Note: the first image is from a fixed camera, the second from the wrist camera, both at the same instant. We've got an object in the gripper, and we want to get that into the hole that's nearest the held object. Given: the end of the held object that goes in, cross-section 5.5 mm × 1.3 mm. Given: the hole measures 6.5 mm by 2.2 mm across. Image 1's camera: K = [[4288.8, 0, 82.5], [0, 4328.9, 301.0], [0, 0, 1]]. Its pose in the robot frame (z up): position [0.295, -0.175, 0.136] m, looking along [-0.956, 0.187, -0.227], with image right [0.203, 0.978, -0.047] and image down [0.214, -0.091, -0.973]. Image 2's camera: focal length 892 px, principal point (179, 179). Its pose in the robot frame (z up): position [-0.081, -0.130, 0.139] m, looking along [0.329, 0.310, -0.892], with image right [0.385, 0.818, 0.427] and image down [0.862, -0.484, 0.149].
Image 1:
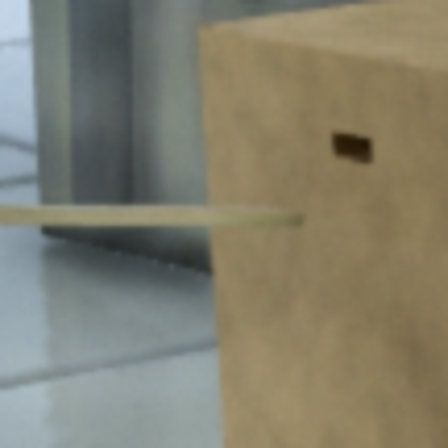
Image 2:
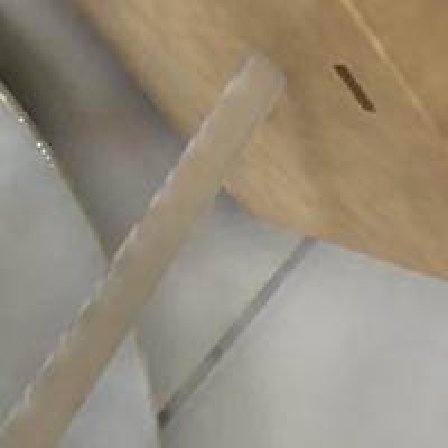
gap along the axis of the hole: 3 mm
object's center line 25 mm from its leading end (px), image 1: (50, 214)
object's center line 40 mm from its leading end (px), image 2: (52, 394)
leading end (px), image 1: (289, 217)
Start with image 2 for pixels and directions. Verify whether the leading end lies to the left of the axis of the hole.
yes
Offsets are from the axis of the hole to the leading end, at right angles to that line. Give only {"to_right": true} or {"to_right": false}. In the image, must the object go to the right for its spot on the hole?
{"to_right": true}
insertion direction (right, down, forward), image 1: [0.89, -0.14, 0.43]
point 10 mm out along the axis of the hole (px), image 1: (249, 163)
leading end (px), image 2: (270, 65)
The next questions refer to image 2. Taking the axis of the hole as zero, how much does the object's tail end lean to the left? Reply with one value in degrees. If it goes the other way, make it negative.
-10
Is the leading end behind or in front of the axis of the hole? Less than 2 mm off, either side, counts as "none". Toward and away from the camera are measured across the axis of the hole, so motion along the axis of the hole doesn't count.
behind
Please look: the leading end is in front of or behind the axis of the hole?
behind
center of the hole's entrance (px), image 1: (352, 147)
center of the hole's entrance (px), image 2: (355, 88)
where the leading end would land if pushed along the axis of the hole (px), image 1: (321, 212)
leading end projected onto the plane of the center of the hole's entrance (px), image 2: (290, 45)
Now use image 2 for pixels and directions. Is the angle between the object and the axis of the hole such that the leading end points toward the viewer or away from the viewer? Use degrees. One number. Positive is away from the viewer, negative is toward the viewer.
6
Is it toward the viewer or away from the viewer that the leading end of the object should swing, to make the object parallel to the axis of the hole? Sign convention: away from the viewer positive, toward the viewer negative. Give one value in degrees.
-6
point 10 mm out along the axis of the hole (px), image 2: (290, 156)
